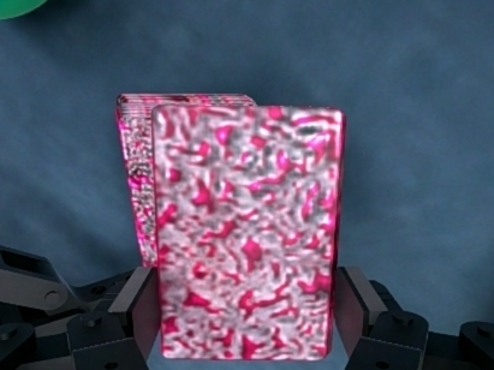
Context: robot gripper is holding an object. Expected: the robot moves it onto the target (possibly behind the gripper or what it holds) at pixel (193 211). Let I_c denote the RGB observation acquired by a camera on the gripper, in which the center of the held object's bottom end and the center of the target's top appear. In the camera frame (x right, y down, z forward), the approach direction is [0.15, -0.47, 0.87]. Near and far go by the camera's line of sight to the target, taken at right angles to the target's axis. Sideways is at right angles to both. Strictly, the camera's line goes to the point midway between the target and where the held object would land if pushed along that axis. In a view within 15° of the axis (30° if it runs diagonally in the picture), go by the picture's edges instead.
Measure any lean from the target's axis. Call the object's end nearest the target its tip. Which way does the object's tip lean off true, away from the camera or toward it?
Away
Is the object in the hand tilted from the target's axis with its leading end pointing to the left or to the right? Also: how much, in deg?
left, 3°
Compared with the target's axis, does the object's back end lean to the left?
no
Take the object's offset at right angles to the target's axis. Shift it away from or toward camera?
Away
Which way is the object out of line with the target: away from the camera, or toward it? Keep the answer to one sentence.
It is out of line toward the camera.
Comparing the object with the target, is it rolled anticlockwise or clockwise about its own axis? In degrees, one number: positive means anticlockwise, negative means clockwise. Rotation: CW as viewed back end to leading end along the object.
-1
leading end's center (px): (251, 242)
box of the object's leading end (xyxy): [157, 108, 346, 355]
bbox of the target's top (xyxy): [115, 112, 260, 295]
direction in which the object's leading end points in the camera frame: [0.00, -0.28, 0.96]
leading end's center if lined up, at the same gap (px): (161, 267)
